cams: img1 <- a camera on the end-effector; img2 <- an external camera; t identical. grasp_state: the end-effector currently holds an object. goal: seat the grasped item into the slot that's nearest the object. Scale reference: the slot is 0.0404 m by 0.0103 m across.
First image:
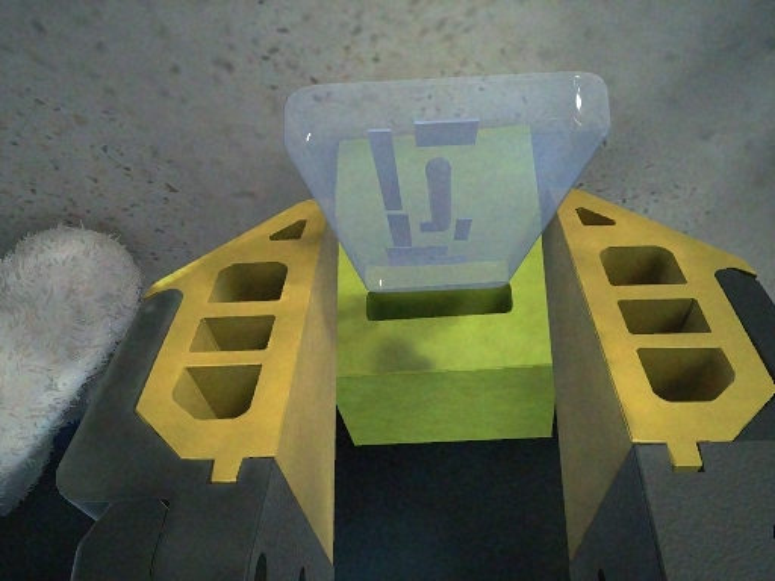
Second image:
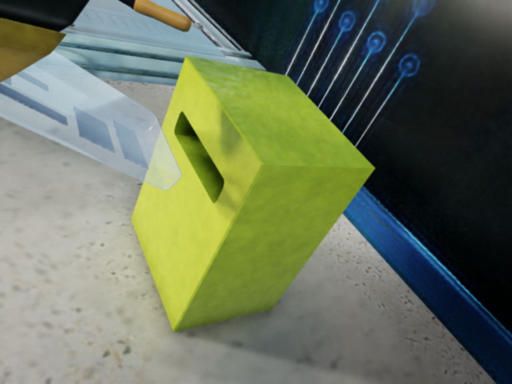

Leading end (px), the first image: (436, 277)
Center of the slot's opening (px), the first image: (438, 301)
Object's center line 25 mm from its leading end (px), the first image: (436, 261)
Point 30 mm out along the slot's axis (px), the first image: (428, 237)
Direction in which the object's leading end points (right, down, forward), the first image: [0.06, 0.14, 0.99]
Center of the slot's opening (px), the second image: (196, 154)
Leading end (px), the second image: (163, 151)
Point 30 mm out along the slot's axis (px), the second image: (109, 150)
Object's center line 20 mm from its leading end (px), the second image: (112, 123)
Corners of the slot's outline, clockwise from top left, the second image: (181, 109), (225, 182), (214, 206), (173, 131)
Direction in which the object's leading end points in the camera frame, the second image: [0.59, 0.34, 0.74]
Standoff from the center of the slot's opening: 12 mm
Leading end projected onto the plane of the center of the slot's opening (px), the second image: (196, 153)
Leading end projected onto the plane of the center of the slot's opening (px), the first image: (439, 302)
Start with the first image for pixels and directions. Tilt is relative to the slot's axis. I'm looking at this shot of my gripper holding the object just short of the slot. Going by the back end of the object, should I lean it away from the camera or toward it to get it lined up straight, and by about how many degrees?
Away from the camera, 25°
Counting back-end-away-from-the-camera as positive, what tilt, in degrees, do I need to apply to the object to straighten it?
25 degrees
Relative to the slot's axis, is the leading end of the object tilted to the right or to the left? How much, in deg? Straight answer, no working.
1° left
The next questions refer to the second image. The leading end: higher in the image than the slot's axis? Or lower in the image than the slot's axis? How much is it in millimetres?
1 mm higher
